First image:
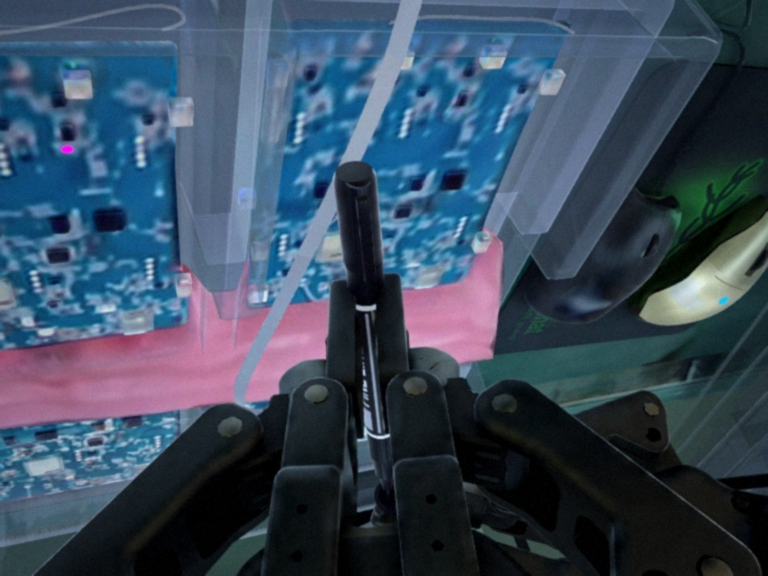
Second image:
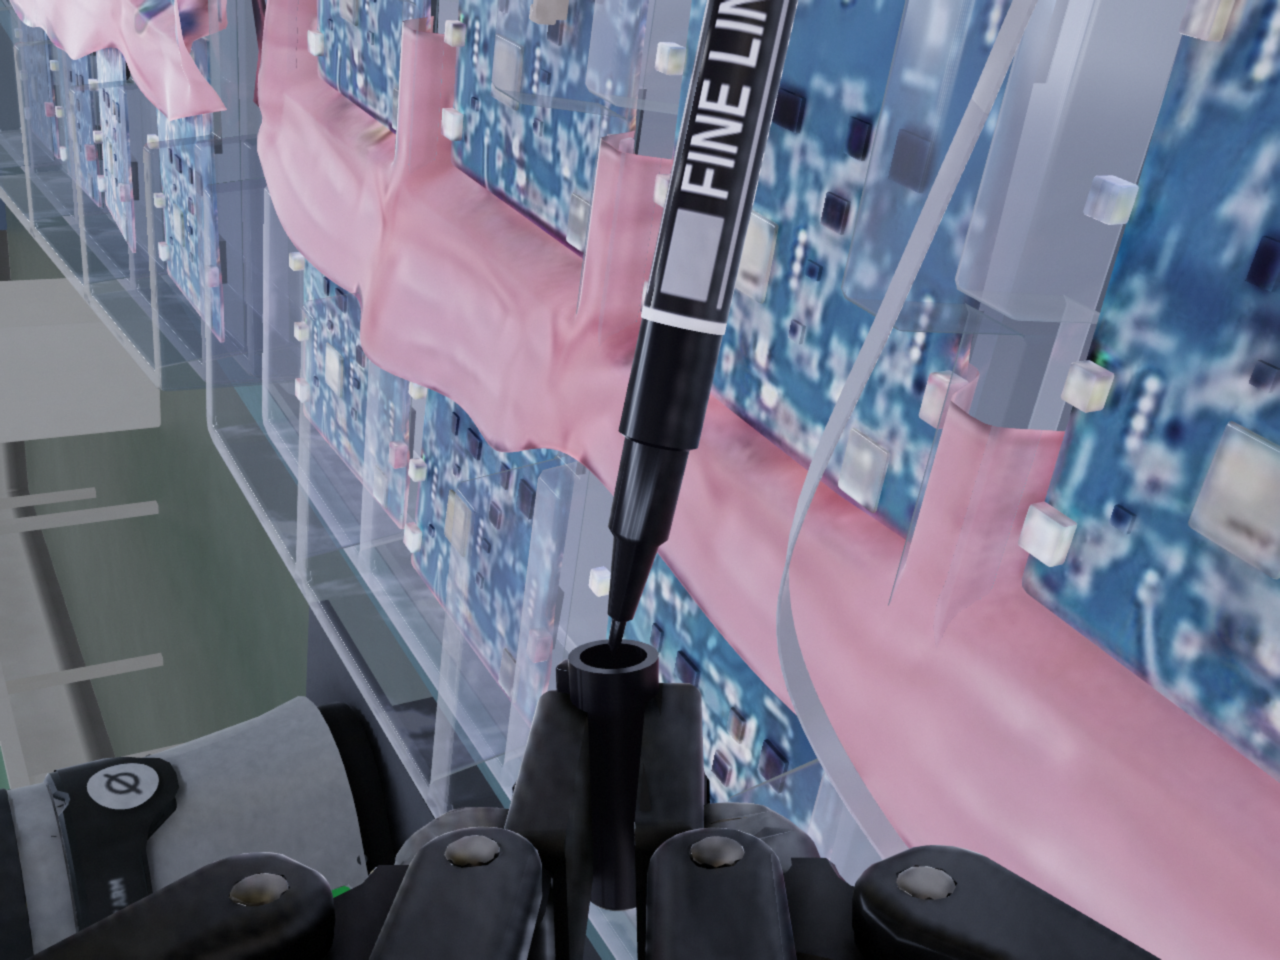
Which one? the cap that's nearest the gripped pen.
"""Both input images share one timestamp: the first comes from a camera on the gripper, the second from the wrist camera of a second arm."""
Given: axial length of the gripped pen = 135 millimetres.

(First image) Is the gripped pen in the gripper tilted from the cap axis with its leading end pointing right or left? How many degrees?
1° right
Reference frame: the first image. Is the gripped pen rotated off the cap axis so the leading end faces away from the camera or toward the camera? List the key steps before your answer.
Leading end at (388, 494)
50 mm back along its center line: (379, 405)
If it were straight, that would be at (383, 441)
The difference has a component of 38.5 px away from the camera
At about 3.15 px/mm, that's 38.5 / 3.15 = 12.2 mm
Its tail end leans asin(12.2 / 50) = 14° that way, so its leading end points toward the camera
So: toward
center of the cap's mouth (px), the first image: (389, 494)
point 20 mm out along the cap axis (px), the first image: (388, 476)
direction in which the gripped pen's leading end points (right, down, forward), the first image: [0.06, 0.73, 0.68]
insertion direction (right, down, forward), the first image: [0.03, 0.55, 0.84]
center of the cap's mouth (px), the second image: (613, 656)
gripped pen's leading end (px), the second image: (612, 650)
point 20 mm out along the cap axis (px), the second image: (608, 497)
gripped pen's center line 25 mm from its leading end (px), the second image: (655, 451)
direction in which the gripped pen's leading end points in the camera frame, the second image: [-0.21, 0.96, 0.18]
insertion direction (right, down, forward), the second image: [0.02, 0.96, 0.27]
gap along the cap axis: 0.5 mm
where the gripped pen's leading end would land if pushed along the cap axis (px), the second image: (612, 655)
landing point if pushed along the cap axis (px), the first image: (388, 494)
